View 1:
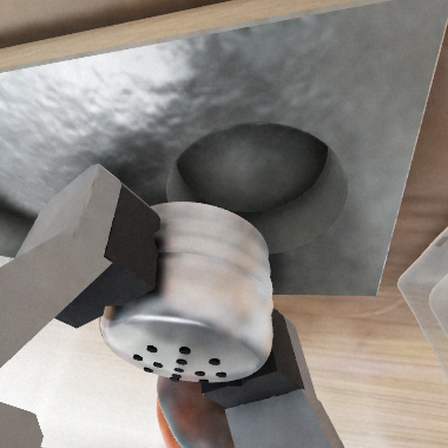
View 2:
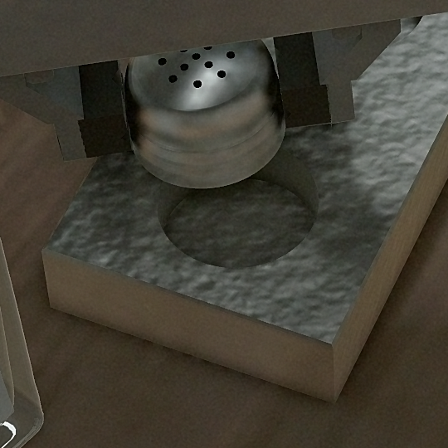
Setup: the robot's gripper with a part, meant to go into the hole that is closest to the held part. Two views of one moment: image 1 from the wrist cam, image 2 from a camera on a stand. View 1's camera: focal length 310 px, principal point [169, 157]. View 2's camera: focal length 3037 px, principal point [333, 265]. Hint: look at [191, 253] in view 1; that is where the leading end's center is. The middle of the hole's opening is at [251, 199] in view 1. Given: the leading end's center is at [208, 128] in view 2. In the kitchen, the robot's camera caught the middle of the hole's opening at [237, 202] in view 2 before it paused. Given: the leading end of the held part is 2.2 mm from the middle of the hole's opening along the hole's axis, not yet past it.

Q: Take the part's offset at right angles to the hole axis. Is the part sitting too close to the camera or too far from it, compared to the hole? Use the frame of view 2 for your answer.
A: Too far
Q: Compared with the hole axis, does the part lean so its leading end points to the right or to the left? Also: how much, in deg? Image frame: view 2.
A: 3 degrees right
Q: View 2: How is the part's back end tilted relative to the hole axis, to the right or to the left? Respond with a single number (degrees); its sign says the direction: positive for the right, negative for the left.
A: -3
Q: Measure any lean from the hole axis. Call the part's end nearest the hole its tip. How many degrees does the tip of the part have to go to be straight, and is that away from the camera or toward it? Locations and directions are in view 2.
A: 2°, away from the camera
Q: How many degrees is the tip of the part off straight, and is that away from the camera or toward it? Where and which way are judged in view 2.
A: 2°, toward the camera
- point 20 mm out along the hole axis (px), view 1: [261, 294]
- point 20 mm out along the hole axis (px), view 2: [233, 142]
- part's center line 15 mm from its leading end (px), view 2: [200, 80]
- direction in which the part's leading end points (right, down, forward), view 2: [0.08, 0.62, 0.78]
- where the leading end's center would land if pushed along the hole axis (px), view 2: [208, 135]
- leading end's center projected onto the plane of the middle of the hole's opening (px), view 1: [192, 245]
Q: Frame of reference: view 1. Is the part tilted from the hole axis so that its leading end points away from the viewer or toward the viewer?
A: toward
